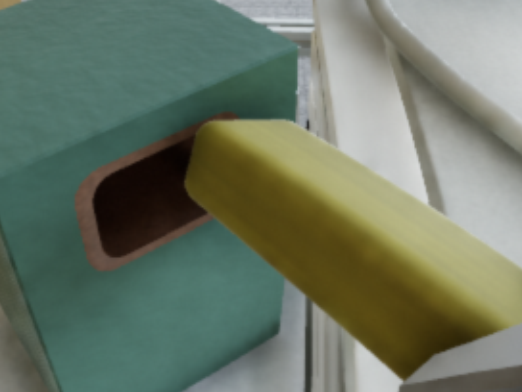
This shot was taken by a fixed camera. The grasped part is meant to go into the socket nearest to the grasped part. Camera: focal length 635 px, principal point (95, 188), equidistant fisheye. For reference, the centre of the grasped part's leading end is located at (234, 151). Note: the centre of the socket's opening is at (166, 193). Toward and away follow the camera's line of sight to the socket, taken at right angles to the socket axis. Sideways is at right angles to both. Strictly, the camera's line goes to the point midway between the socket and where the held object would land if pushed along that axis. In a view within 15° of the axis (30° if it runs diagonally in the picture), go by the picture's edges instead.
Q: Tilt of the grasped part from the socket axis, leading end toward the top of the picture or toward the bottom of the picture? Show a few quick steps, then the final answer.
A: Leading end at (234, 151)
30 mm back along its center line: (387, 261)
If it were straight, that would be at (383, 276)
The difference has a component of 12.5 px toward the top of the picture
At about 8.49 px/mm, that's 12.5 / 8.49 = 1.5 mm
Its rear end leans asin(1.5 / 30) = 3° that way, so its leading end points toward the bottom of the picture
=> down

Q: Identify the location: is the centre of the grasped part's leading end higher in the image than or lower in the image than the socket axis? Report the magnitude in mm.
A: 11.0 mm higher

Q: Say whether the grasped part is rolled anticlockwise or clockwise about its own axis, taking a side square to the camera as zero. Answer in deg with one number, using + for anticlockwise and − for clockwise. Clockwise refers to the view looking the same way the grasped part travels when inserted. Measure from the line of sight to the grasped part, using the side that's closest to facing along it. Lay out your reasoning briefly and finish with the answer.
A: Across its leading end, its midline runs from (224, 186) to (243, 116)
Square to the camera, that would run from (212, 183) to (255, 120)
So it's rolled about 27° anticlockwise
=> 27

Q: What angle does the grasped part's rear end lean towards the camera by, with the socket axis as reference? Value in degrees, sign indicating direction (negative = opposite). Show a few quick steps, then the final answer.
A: Leading end at (234, 151)
30 mm back along its center line: (387, 261)
If it were straight, that would be at (383, 276)
The difference has a component of 6.5 px nearer to the camera
At about 3.19 px/mm, that's 6.5 / 3.19 = 2.0 mm
Its rear end leans asin(2.0 / 30) = 4° that way, so its leading end points further from the camera
=> 4

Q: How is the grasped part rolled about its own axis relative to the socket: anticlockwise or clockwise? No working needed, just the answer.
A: clockwise

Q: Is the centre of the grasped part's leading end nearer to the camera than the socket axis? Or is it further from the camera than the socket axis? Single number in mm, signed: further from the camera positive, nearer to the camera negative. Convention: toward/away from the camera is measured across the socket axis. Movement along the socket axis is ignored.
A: 2.8

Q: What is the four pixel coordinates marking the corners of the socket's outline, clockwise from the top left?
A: (88, 184), (229, 119), (231, 201), (105, 265)

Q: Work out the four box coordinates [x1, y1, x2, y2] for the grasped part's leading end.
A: [175, 116, 287, 190]

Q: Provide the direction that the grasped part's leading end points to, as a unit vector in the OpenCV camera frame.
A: [-0.45, -0.46, 0.77]

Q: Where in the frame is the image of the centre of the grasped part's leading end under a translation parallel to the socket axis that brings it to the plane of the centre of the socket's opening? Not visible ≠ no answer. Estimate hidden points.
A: (226, 145)
